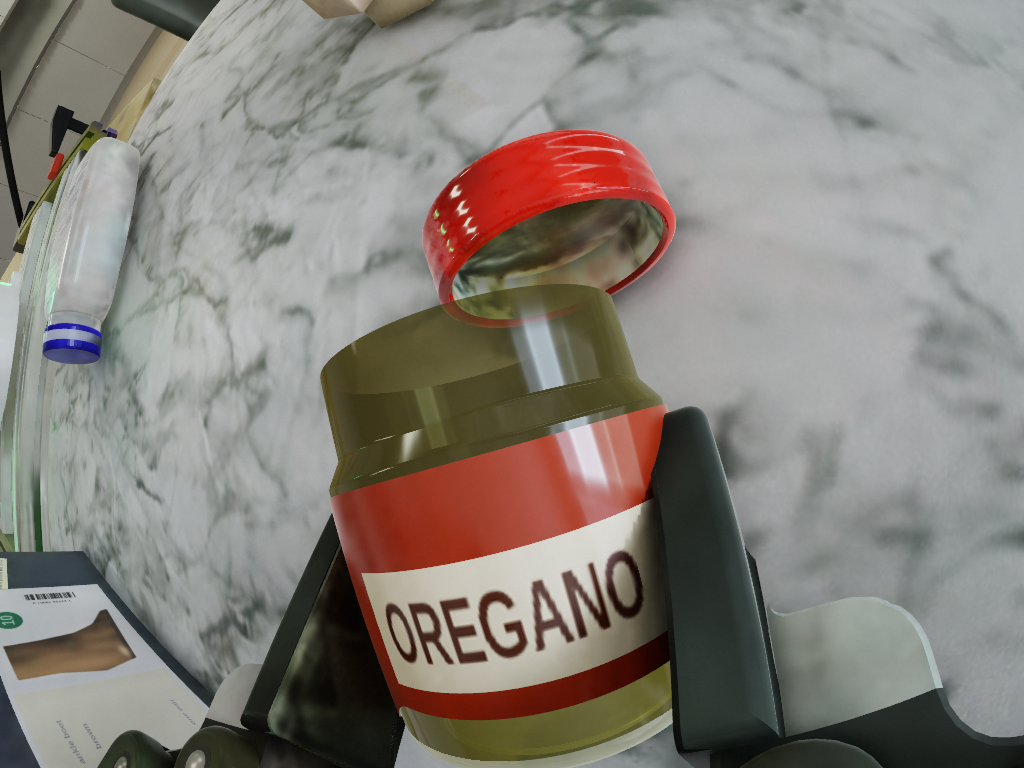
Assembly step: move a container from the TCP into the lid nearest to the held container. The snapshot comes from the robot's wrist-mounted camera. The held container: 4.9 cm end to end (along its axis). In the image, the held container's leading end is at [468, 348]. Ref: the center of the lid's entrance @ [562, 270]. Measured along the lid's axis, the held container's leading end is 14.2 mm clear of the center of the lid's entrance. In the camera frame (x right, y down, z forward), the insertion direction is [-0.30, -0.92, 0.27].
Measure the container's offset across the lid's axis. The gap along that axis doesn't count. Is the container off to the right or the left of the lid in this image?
The left
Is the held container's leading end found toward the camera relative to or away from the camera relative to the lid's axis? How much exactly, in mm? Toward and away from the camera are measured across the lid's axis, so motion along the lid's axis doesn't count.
toward, 16.4 mm
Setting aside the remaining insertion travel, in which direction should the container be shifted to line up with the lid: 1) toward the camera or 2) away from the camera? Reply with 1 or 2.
2
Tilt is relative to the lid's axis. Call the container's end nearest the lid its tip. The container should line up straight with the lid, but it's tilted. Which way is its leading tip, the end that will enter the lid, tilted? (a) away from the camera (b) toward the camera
b
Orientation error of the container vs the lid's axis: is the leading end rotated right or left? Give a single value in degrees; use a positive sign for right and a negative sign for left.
+2
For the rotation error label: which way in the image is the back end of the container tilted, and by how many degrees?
Left, 2°
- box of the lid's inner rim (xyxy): [450, 197, 669, 325]
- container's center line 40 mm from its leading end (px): [551, 633]
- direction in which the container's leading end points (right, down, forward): [-0.27, -0.95, 0.16]
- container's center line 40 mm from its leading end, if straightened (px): [561, 641]
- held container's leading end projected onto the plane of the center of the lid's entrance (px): [443, 261]
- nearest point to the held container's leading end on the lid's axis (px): [590, 343]
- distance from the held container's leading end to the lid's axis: 23.8 mm
